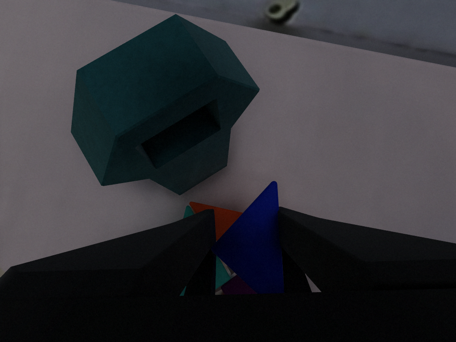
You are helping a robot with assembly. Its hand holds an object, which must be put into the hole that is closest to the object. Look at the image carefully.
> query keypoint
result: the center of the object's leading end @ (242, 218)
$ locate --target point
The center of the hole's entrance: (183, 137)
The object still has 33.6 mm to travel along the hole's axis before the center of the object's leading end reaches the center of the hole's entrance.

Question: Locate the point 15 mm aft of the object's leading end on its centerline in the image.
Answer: (277, 250)
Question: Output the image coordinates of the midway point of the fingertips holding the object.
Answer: (244, 226)
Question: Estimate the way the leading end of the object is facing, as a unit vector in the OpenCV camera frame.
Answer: [-0.73, -0.66, 0.19]
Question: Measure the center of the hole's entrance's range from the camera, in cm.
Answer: 12.2 cm
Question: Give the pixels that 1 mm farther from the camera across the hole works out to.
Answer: 1.0
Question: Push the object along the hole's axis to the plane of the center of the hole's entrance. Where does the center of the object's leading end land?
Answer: (189, 136)
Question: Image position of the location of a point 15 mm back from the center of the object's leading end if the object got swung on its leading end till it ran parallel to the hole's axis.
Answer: (268, 258)
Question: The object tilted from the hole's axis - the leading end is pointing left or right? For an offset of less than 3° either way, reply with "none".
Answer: left
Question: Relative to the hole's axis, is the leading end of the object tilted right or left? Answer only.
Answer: left
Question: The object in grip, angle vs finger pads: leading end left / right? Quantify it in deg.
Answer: left, 45.3°
